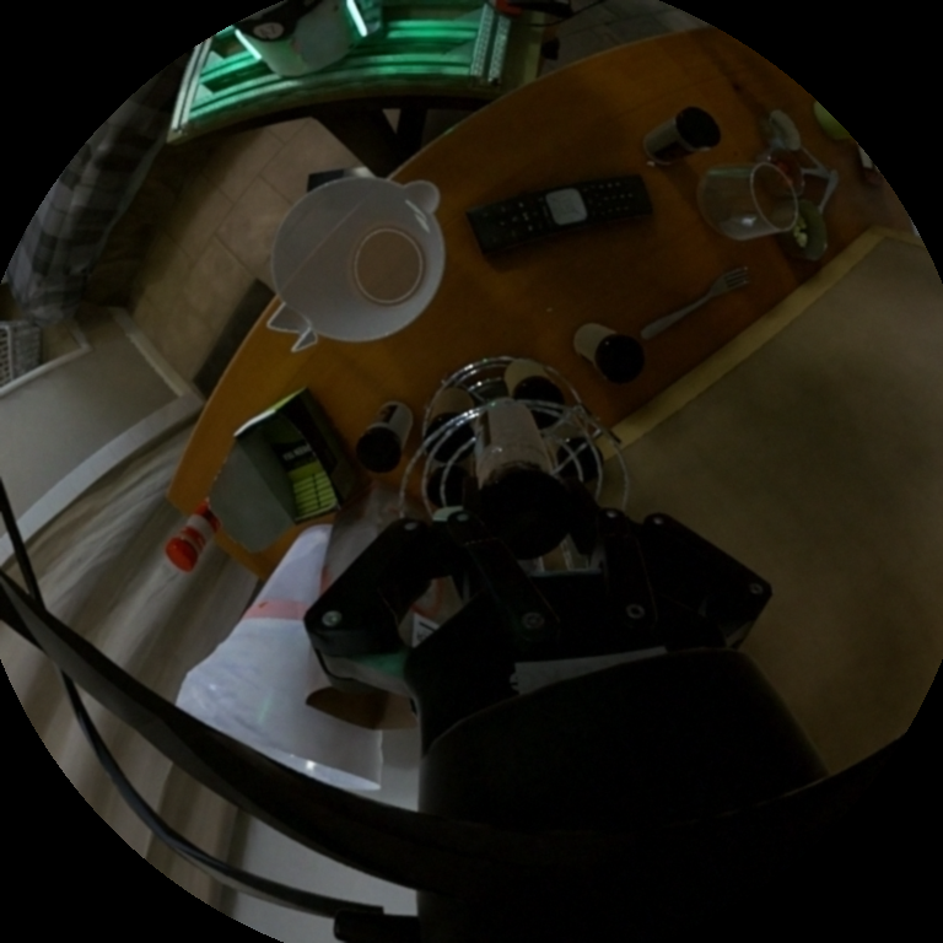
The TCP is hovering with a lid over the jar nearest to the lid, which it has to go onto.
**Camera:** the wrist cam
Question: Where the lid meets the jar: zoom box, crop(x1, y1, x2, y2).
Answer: crop(410, 410, 610, 610)
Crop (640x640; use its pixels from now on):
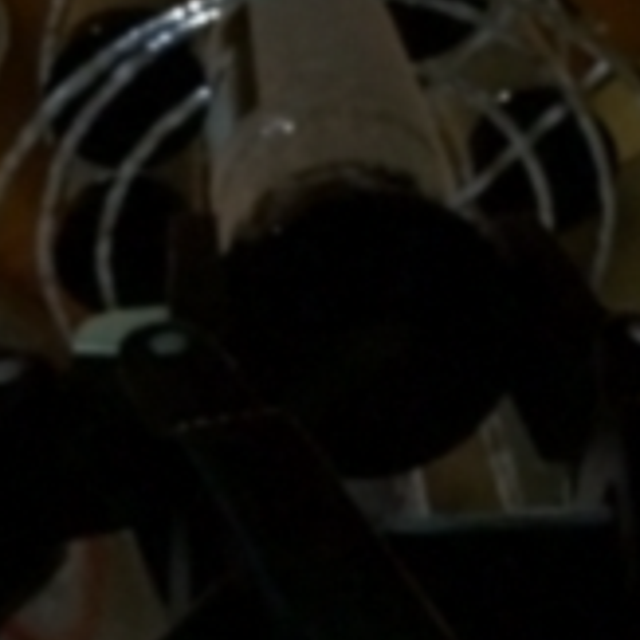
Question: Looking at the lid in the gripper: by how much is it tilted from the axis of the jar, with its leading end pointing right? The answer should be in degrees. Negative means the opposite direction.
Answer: -3
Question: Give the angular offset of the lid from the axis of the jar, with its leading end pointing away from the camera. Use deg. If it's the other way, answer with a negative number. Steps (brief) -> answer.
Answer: If it were straight, the lid would be seen about 38° from end-on
It's seen about 24° from end-on
Its back end leans 38 - 24 = 14° towards the camera, so its leading end points away from the camera
=> 14
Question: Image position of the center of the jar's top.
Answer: [337, 218]
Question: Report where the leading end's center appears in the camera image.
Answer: [358, 312]
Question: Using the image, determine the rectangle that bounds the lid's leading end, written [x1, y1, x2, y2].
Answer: [208, 168, 502, 442]
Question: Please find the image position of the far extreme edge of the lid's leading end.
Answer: [384, 437]
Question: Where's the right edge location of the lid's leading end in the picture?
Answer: [501, 278]
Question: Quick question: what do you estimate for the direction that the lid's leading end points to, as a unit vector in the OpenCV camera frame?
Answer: [0.00, -0.29, 0.96]
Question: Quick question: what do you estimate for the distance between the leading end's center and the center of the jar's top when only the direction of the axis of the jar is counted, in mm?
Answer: 25.9 mm
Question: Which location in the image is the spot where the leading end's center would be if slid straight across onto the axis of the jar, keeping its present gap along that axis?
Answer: [355, 310]
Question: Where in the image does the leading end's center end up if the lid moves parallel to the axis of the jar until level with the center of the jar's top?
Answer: [339, 220]
